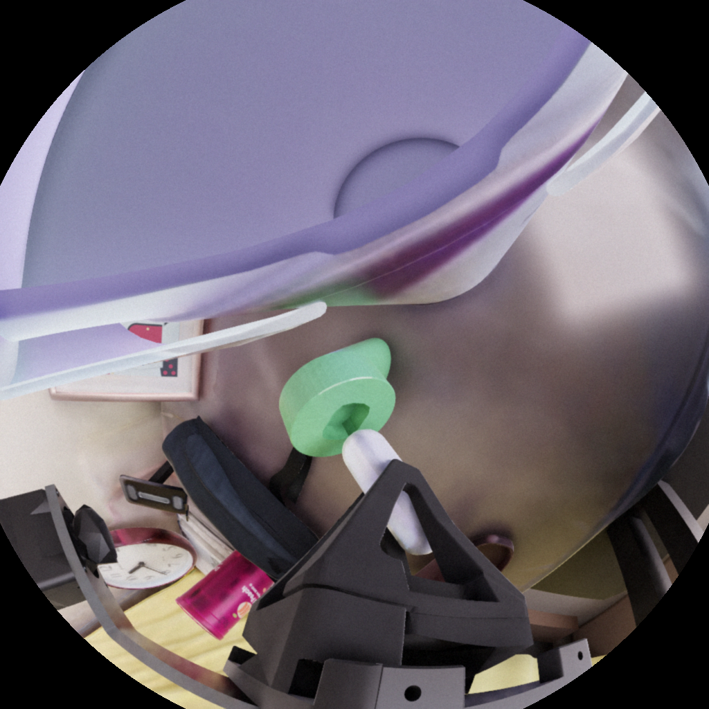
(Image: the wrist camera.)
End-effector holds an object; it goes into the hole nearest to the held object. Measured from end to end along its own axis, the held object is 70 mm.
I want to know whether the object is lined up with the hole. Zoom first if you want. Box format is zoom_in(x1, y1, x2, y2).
zoom_in(300, 330, 540, 570)
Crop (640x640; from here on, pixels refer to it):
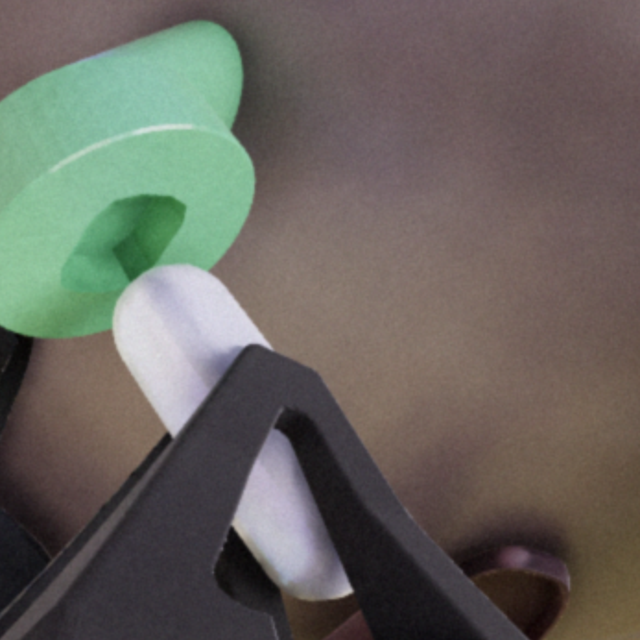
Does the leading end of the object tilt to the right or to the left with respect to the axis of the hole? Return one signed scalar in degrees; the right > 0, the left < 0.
-4
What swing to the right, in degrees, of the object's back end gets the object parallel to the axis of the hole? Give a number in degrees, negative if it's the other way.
-4
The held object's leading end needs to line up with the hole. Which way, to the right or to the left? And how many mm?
0.2 mm left
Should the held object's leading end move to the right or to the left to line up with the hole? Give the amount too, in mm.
0.2 mm left
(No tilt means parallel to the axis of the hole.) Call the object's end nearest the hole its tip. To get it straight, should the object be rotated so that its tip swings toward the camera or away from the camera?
Away from the camera
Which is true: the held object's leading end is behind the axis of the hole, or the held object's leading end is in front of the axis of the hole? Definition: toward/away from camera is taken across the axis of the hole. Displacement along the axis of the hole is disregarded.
Behind
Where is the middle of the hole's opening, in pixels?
[123, 246]
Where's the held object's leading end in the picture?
[145, 281]
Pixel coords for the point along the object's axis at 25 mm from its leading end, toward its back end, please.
[215, 382]
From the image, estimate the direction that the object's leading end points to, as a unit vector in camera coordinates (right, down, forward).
[-0.50, -0.58, 0.64]
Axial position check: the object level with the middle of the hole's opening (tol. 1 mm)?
No
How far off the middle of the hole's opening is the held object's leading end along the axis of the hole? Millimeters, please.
8.1 mm
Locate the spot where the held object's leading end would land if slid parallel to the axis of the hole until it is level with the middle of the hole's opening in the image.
[127, 251]
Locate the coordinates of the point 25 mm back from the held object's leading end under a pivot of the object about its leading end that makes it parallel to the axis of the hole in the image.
[206, 384]
